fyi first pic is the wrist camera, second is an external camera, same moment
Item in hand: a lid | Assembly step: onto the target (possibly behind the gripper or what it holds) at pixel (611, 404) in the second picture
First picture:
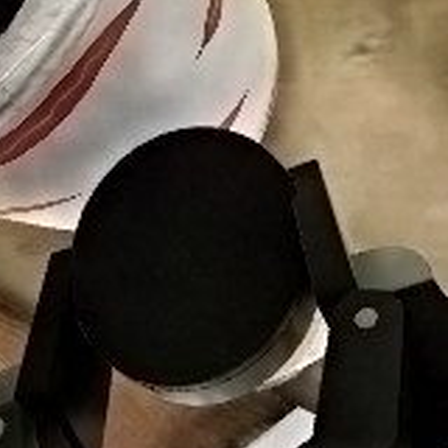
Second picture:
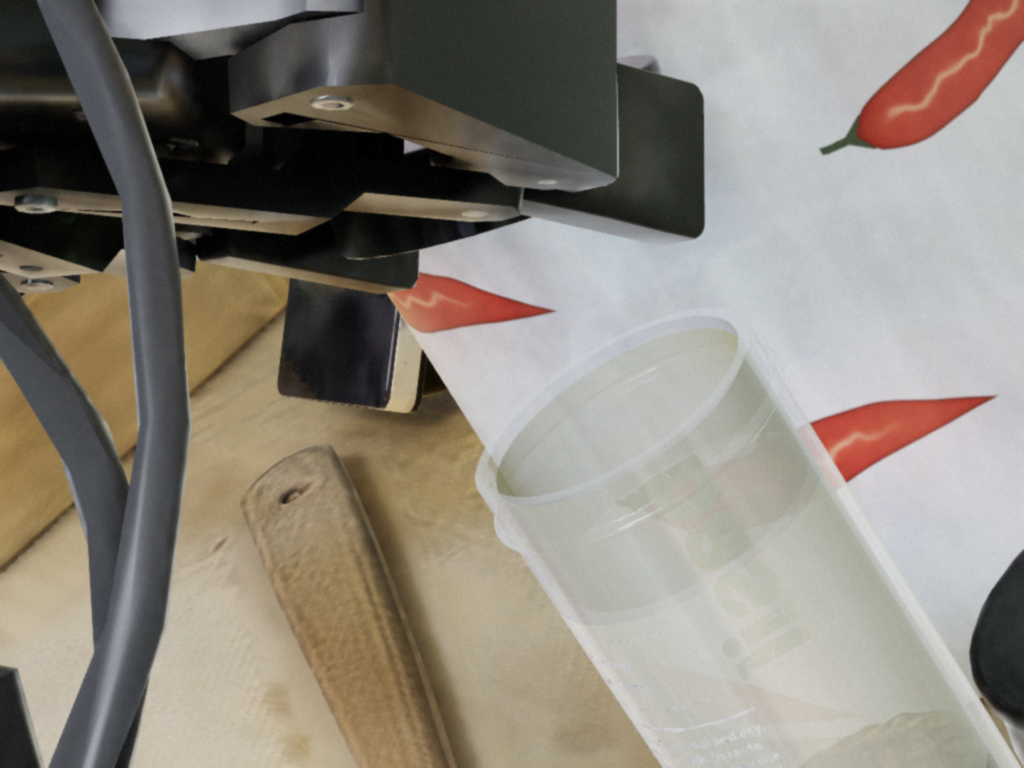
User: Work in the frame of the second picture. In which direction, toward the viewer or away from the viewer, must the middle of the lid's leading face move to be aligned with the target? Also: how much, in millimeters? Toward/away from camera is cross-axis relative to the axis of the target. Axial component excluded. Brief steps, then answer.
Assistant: The second picture: leading end at (512, 198), target at (611, 404)
The first picture: leading end at (203, 263), target at (233, 280)
Let g be the gap along the axis, d the offset away from the second picture's camera, and s the offset to the right in the second picture
s ≈ 4.0 mm
In the second picture it looks 31.8 mm out along the axis: 0.93 g + 0.38 d = 31.8
In the first picture it looks 6.4 mm out along the axis: 0.27 g + 0.88 d - 0.4 s = 6.4
Solving: g = 34.8 mm, d = -1.6 mm
Final answer: Away, 1.6 mm

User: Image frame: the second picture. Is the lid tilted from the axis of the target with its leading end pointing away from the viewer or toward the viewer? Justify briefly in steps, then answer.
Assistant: If it were straight, the lid would be seen about 72° from end-on
It's seen about 83° from end-on
Its rear end leans 83 - 72 = 11° away from the viewer, so its leading end points toward the viewer
Final answer: Toward

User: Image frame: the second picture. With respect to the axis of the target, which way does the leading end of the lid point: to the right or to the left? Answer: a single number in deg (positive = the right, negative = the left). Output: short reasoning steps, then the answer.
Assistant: Leading end at (512, 198)
10 mm back along its center line: (491, 130)
If it were straight, that would be at (476, 140)
The difference has a component of 17.8 px to the right
At about 7.17 px/mm, that's 17.8 / 7.17 = 2.5 mm
Its rear end leans asin(2.5 / 10) = 14° that way, so its leading end points to the left
Final answer: -14
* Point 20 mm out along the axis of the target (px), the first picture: (210, 279)
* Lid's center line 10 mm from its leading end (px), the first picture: (186, 246)
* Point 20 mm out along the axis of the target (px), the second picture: (541, 295)
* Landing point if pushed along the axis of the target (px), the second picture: (636, 393)
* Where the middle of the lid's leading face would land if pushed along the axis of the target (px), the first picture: (245, 268)

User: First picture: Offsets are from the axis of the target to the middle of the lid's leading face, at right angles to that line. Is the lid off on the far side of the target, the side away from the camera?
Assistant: No

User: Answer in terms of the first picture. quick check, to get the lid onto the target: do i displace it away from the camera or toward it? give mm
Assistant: away from the camera, 3.0 mm

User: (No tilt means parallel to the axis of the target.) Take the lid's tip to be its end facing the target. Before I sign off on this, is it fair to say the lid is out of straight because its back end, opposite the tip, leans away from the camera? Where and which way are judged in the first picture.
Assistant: Yes

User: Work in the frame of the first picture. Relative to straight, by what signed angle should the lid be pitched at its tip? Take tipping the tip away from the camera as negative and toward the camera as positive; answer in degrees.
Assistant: -4°
